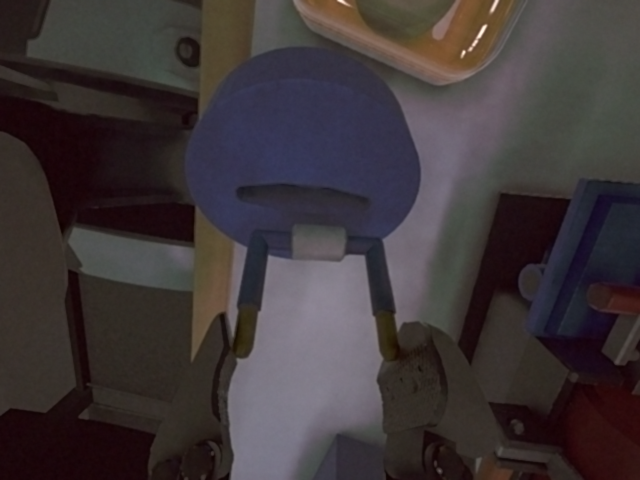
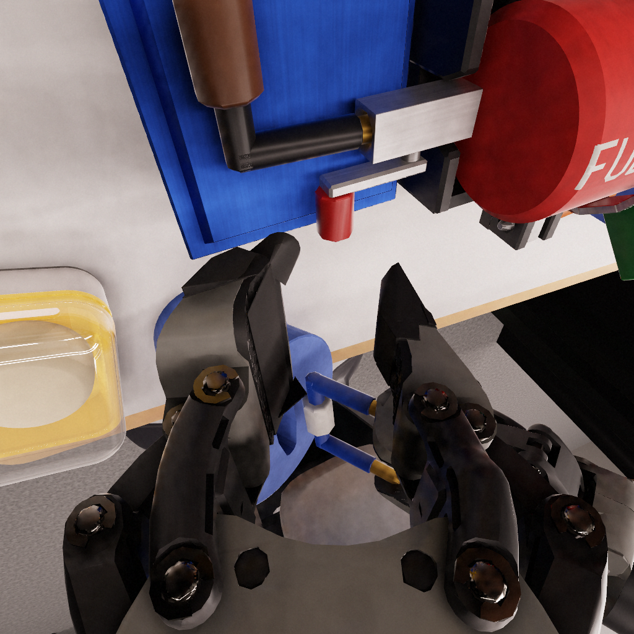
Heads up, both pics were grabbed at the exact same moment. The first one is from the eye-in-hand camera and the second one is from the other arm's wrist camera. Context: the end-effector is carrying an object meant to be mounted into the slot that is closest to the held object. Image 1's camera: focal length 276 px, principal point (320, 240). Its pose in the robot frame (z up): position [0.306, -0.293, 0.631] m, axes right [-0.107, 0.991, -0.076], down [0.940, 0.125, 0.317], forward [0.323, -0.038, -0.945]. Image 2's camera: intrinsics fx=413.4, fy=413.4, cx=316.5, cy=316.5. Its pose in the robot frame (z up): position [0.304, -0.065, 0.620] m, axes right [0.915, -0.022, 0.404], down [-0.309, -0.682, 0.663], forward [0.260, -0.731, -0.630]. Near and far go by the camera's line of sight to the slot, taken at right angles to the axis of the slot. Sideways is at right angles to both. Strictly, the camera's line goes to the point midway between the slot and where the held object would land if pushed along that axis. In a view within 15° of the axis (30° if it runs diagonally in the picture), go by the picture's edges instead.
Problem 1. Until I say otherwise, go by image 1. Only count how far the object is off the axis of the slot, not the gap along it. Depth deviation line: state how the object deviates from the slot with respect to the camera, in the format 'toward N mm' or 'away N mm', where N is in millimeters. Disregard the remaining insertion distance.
away 12 mm
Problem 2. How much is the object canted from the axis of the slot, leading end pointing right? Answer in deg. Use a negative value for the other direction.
-1
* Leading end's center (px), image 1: (318, 229)
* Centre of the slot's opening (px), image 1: (304, 199)
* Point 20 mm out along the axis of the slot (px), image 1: (302, 228)
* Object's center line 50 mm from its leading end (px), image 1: (318, 317)
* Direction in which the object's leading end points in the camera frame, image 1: [-0.01, -0.79, 0.61]
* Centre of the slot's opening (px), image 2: (285, 420)
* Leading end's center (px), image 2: (306, 407)
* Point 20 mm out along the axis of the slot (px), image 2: (310, 434)
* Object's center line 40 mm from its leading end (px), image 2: (361, 433)
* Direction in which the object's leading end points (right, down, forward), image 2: [-0.83, -0.29, 0.47]
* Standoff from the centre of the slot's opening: 10 mm
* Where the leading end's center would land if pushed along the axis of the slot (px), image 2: (293, 400)
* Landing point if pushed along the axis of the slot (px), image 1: (318, 215)
